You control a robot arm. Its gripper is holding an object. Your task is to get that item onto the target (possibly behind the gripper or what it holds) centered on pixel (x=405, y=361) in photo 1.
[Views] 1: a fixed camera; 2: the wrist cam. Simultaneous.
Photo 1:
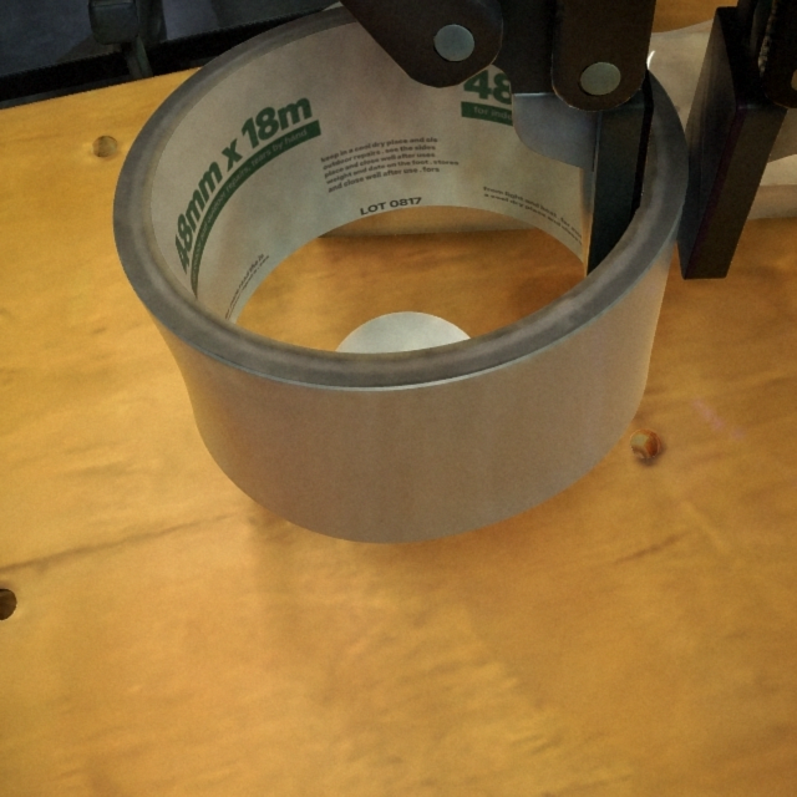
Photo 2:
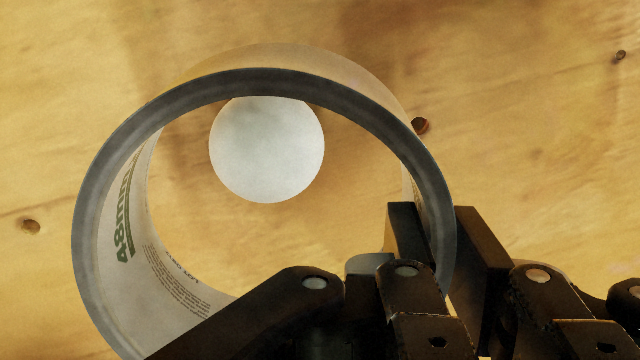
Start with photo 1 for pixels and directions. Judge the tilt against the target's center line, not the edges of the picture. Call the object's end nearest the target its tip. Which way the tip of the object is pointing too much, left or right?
It points too much to the right.

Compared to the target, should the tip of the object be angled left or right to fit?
Left.

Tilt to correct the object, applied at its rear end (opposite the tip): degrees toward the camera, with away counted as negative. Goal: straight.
11°

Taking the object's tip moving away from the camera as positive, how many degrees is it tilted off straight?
-11°

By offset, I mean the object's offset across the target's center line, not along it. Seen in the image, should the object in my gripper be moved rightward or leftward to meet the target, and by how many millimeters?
Leftward, 2.0 mm
